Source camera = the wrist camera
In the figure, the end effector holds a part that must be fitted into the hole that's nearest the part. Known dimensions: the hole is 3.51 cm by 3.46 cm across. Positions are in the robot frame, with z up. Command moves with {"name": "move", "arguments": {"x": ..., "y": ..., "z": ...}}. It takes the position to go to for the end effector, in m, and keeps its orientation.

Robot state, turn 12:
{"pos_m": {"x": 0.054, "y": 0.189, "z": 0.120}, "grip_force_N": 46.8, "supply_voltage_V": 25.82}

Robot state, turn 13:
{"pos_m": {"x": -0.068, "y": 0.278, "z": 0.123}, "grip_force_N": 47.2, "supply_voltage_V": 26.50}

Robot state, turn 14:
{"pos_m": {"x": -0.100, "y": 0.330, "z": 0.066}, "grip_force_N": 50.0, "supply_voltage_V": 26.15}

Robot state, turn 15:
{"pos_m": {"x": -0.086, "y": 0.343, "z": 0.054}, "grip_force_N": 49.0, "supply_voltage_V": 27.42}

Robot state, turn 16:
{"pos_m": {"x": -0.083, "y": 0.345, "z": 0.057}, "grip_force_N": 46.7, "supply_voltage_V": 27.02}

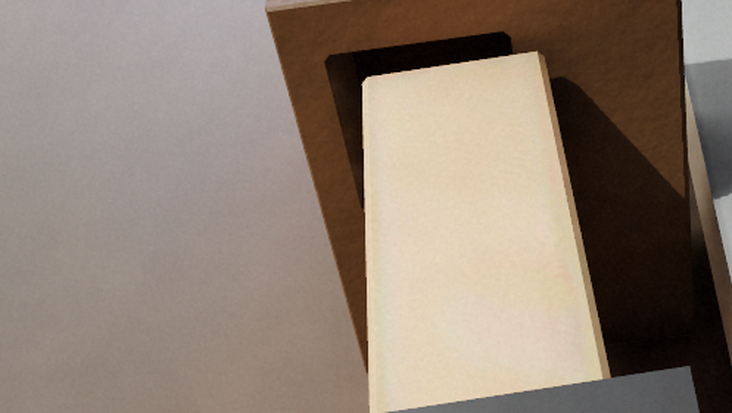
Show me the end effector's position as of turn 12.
{"x": 0.054, "y": 0.189, "z": 0.120}

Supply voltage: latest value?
27.02 V
